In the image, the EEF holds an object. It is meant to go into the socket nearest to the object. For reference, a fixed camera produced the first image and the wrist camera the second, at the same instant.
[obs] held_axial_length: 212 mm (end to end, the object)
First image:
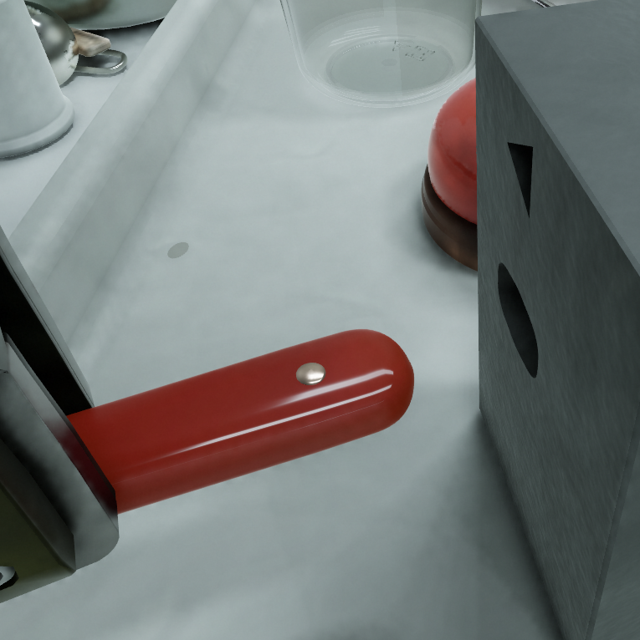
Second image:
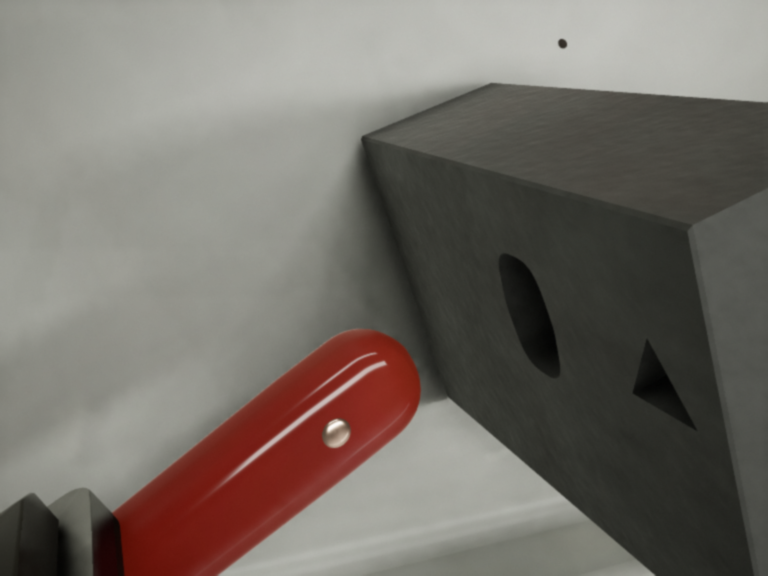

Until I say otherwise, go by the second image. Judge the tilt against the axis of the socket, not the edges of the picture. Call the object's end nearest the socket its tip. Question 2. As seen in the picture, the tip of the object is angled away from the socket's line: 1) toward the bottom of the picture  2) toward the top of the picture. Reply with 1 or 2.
2
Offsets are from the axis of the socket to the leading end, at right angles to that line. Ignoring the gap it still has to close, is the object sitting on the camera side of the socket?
No
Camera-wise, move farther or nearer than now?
Nearer
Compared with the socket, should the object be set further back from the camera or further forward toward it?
Further forward
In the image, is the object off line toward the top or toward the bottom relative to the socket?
Toward the top
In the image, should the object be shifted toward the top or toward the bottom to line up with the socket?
Toward the bottom
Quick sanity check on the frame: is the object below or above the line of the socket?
Above
